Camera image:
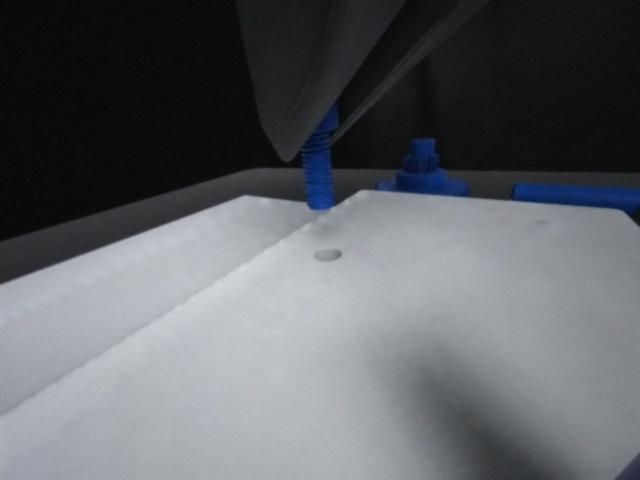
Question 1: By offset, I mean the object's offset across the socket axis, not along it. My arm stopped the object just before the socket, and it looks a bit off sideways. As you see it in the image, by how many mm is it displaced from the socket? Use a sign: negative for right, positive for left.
+0.7 mm

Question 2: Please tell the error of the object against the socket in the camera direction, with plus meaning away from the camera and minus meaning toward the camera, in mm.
-1.8 mm
